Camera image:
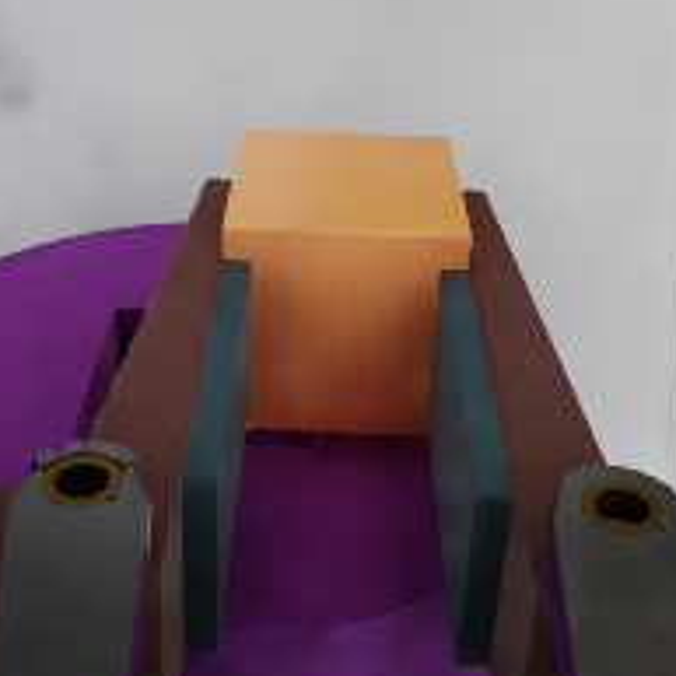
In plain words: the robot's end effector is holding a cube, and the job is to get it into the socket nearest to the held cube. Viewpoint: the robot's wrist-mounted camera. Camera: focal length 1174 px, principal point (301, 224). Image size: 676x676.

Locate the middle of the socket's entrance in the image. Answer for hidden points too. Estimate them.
(206, 371)
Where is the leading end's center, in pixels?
(337, 366)
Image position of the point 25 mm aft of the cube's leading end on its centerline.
(346, 193)
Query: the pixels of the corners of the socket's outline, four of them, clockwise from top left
(114, 308), (319, 316), (317, 447), (72, 438)
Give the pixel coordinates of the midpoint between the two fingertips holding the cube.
(341, 266)
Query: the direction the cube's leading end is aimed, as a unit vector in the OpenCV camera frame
[-0.03, 0.90, 0.44]
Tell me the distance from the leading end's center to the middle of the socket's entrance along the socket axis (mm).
2.1 mm
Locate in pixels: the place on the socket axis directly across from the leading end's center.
(206, 358)
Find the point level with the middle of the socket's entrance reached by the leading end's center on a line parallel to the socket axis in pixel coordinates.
(336, 380)
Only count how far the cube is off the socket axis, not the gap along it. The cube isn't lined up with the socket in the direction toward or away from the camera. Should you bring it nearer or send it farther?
Farther
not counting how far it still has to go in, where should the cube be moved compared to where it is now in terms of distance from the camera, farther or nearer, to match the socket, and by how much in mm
farther, 1.3 mm
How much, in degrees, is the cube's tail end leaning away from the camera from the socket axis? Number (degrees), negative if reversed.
-1
